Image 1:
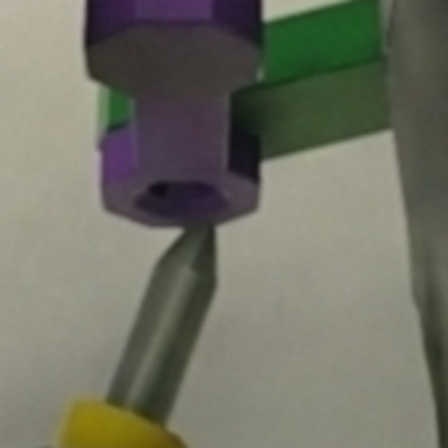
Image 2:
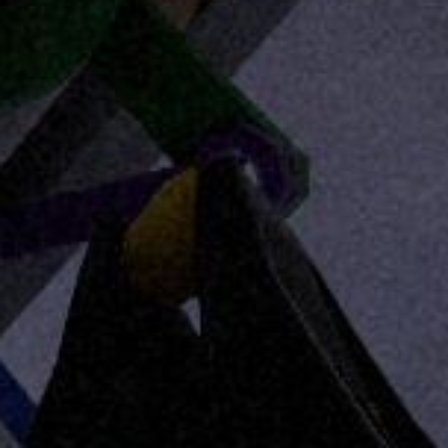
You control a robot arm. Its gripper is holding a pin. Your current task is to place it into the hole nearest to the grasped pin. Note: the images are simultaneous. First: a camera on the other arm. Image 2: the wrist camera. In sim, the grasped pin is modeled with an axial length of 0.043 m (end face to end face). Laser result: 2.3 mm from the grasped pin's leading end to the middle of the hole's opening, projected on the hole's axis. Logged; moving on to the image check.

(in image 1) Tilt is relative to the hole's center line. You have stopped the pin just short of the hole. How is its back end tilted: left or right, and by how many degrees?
Left, 21°

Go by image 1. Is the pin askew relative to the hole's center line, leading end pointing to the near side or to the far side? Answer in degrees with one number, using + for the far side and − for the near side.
-7

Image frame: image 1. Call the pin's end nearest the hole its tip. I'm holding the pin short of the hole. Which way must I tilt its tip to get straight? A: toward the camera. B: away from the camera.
B

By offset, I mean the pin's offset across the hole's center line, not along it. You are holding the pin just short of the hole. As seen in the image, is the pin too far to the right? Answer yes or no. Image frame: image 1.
Yes

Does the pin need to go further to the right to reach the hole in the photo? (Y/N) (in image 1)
N

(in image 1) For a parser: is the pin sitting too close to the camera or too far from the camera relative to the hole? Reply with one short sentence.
It is too far from the camera.

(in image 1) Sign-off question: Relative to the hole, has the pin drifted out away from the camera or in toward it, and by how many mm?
Out away from the camera, 1.2 mm
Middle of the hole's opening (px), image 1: (180, 198)
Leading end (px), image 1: (205, 222)
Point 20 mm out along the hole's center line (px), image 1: (180, 385)
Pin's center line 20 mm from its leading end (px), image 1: (139, 404)
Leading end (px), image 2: (230, 162)
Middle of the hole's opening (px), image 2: (233, 178)
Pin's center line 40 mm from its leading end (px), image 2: (173, 252)
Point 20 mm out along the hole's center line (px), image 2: (183, 180)
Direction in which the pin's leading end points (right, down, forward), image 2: [0.20, -0.23, 0.95]
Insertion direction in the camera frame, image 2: [0.40, 0.09, 0.91]
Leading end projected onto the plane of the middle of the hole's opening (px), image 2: (236, 162)
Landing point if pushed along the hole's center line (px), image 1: (205, 202)

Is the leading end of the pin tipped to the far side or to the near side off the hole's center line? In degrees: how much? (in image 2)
Far side, 11 degrees

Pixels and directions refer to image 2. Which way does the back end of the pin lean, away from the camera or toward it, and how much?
Toward the camera, 11 degrees.
